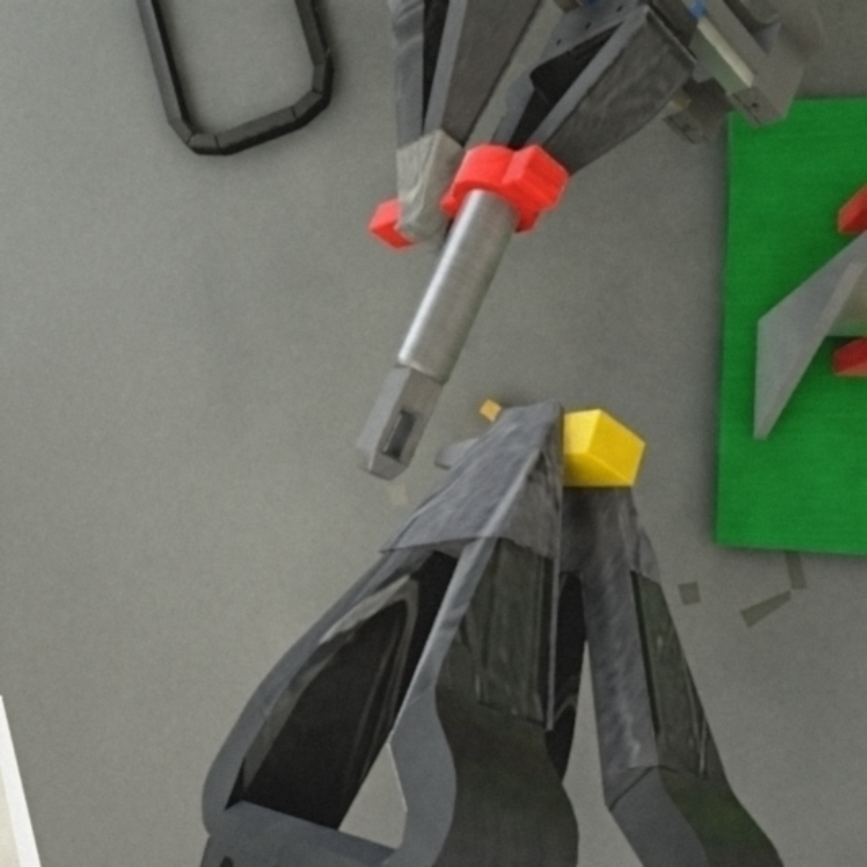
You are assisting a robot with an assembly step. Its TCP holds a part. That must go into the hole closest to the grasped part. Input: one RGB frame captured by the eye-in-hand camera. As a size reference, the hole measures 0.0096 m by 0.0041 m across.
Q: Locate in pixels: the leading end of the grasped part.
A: (440, 458)

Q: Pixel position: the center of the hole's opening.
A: (402, 433)

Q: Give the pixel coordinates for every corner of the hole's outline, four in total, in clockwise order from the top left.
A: (404, 406), (421, 416), (401, 460), (384, 451)

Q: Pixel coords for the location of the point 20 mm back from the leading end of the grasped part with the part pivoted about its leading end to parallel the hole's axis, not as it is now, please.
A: (497, 469)

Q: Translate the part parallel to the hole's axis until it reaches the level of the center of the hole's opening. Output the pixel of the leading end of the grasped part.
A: (432, 457)

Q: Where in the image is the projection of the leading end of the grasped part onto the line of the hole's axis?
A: (410, 434)

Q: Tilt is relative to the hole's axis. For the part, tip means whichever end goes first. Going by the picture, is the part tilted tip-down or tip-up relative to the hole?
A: tip-down

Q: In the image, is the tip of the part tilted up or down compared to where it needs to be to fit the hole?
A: down

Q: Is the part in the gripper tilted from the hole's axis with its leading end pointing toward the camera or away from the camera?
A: Toward

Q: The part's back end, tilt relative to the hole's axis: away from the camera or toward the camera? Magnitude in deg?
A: Away, 2.5°

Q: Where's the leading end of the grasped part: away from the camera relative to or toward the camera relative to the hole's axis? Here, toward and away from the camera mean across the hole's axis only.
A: Away

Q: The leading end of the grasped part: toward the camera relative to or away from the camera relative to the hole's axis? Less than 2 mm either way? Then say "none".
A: Away

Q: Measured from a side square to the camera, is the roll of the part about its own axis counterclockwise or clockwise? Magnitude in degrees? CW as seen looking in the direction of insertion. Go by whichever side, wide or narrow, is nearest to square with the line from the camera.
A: Clockwise, 28.8°

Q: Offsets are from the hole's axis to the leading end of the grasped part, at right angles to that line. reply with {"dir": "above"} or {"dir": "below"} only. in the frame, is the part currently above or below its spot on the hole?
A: {"dir": "below"}
